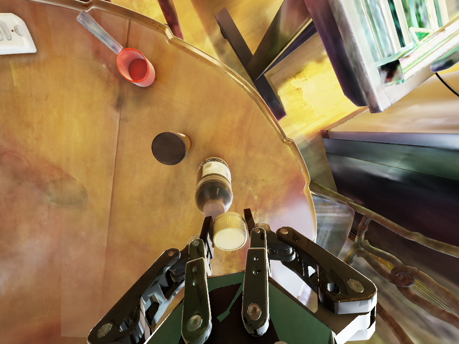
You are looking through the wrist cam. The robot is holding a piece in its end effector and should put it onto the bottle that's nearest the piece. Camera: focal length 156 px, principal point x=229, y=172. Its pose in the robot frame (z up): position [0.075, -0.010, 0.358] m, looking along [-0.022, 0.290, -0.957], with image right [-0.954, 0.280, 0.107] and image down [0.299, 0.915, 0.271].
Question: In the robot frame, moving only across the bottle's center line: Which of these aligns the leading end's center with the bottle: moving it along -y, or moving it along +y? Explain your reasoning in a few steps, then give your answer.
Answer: Move right ≈ -14.0 mm, along [-0.98, 0.20, 0.00]
Move farther from the camera ≈ -1.0 mm, along [0.20, 0.98, 0.00]
y: -14.0 × 0.2 + -1.0 × 0.98 = -3.8 mm
=> -y
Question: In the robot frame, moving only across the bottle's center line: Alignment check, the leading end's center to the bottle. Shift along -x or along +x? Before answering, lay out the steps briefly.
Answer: Move right ≈ -14.0 mm, along [-0.98, 0.20, 0.00]
Move farther from the camera ≈ -1.0 mm, along [0.20, 0.98, 0.00]
x: -14.0 × -0.98 + -1.0 × 0.2 = 13.5 mm
=> +x
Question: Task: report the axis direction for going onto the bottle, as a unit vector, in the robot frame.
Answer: [0.00, 0.00, -1.00]
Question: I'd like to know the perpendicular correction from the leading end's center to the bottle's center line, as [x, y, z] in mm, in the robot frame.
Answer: [13.5, -3.8, 0.0]
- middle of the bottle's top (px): x=215, y=219
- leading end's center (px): x=229, y=224
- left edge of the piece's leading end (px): x=213, y=225
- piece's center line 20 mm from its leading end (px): x=230, y=240
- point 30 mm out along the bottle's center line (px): x=216, y=238
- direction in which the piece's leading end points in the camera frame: [-0.06, -0.44, 0.90]
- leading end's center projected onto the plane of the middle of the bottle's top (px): x=228, y=218
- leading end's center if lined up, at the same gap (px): x=215, y=225
